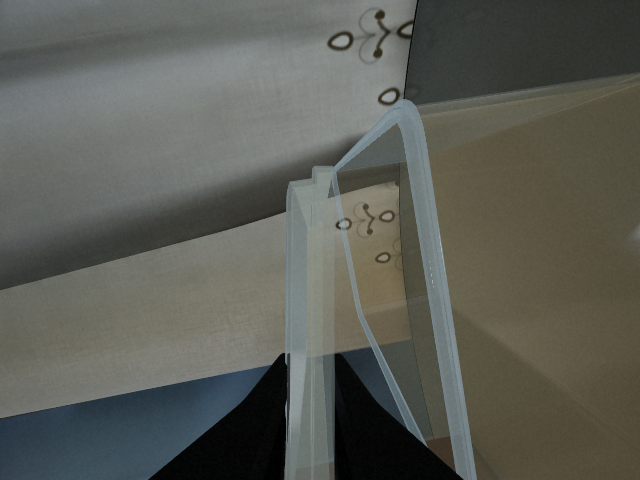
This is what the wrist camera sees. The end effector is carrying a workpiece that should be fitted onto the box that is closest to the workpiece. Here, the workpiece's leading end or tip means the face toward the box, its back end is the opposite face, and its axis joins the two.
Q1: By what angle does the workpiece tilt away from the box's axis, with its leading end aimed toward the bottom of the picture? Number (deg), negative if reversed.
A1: +12
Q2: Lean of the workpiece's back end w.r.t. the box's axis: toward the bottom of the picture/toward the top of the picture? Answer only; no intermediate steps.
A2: Up
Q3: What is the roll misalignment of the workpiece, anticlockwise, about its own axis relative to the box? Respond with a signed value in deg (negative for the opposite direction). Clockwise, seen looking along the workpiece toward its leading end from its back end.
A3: +10
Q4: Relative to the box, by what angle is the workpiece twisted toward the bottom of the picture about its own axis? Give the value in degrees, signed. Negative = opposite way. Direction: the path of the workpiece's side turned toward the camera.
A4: -10
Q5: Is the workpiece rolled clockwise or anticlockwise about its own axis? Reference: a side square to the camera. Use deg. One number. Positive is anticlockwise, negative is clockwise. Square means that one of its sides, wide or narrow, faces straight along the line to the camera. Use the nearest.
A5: -9
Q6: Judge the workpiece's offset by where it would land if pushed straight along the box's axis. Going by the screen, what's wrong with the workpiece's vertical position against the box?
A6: It's low
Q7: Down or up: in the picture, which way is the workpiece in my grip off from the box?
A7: down
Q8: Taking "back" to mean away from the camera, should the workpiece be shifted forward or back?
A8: forward
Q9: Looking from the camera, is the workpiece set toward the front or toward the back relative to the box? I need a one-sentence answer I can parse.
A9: It is set toward the back.
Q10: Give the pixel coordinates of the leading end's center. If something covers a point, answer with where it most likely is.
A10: (325, 307)
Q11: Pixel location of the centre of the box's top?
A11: (365, 271)
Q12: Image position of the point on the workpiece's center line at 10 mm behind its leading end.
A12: (306, 307)
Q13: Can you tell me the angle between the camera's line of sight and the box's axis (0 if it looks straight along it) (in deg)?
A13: 82 degrees
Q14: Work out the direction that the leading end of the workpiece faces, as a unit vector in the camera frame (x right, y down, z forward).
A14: [1.00, 0.00, 0.01]
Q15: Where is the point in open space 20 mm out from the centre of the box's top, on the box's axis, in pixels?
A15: (322, 280)
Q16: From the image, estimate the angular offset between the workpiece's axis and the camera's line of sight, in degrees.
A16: 88 degrees
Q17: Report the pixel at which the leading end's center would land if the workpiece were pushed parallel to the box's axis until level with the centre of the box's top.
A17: (364, 299)
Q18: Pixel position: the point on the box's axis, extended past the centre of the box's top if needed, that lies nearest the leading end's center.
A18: (319, 281)
